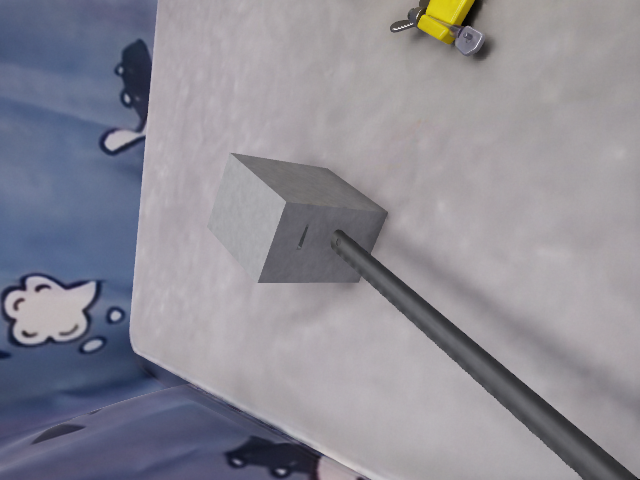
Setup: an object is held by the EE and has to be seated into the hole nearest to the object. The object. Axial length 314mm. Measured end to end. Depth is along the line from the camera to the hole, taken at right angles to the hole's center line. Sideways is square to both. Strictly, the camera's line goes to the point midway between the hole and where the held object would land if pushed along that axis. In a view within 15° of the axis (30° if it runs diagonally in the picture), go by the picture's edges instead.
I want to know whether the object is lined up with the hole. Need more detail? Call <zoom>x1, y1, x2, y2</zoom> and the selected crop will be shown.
<zoom>280, 170, 400, 290</zoom>
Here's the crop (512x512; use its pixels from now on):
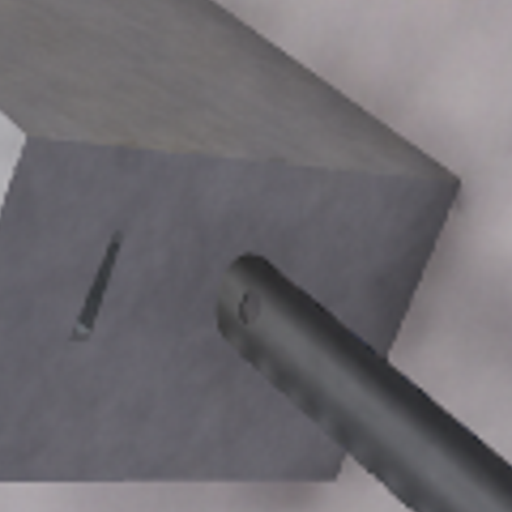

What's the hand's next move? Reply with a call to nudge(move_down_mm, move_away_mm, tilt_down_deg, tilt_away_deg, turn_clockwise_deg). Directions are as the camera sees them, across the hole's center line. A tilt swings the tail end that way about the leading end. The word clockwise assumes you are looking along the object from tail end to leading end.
nudge(9.6, 0.2, -1, 8, 0)
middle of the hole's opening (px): (100, 287)
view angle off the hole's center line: 45.0°
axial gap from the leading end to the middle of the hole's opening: 13.8 mm
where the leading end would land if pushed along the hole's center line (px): (155, 223)
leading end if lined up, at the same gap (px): (166, 347)
